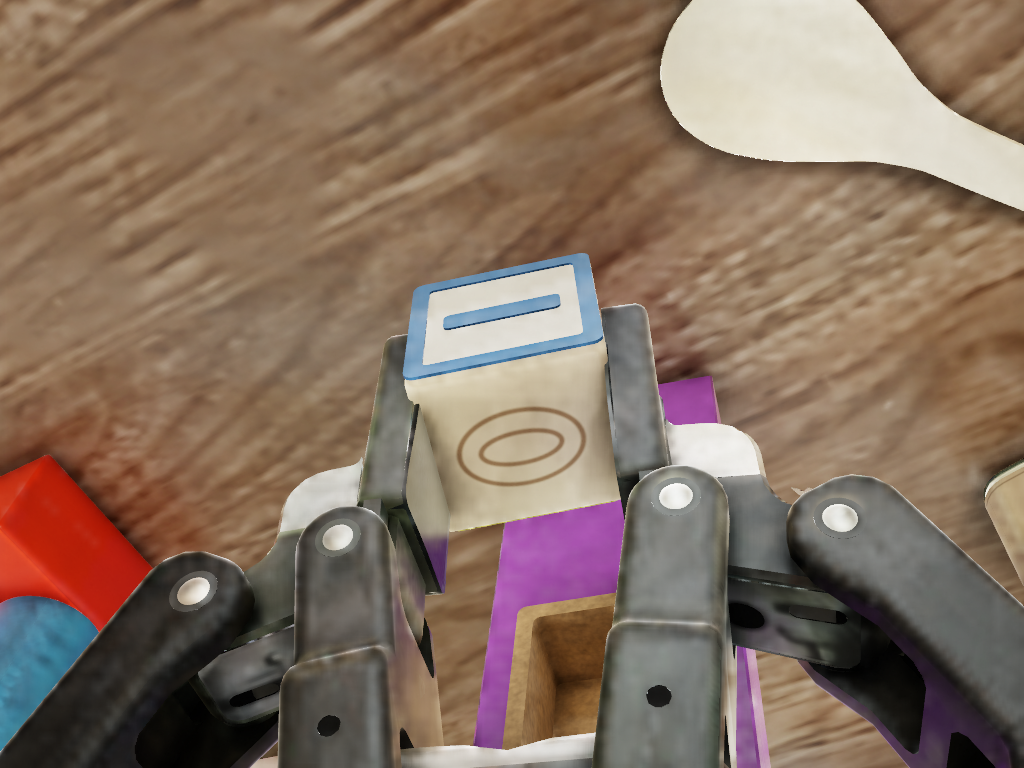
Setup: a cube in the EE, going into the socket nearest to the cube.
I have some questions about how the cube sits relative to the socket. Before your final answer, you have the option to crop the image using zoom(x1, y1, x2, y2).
zoom(260, 158, 870, 768)
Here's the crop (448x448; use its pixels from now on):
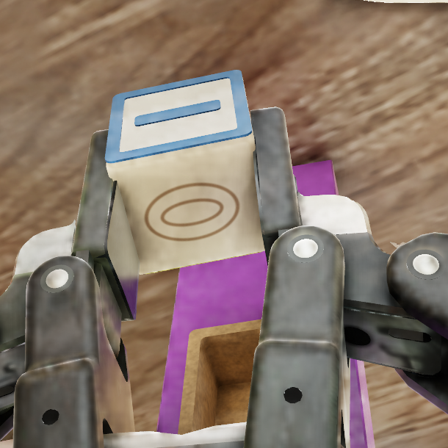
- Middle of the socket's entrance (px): [259, 375]
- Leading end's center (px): [201, 226]
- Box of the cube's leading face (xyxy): [136, 179, 272, 279]
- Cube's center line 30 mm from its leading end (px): [174, 112]
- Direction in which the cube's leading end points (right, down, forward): [0.20, 0.84, 0.51]
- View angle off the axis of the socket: 44°
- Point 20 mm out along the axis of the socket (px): [240, 314]
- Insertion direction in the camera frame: [0.26, 0.82, 0.51]
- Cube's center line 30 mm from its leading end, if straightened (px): [166, 114]
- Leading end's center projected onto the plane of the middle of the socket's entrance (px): [235, 336]

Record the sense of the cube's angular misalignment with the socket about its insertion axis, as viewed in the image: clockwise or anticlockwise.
anticlockwise

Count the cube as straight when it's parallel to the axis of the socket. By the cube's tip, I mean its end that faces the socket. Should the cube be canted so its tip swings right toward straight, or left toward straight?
Right

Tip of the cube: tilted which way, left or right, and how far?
3° to the left

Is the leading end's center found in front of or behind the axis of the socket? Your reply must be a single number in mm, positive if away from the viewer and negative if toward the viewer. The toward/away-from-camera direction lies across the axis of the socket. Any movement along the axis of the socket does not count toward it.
+15.0

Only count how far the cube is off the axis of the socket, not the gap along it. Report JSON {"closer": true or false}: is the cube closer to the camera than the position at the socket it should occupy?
{"closer": false}

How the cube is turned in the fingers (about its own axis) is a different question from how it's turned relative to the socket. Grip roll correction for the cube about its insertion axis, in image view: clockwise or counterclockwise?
clockwise

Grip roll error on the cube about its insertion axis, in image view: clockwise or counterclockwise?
counterclockwise
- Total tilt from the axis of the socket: 3°
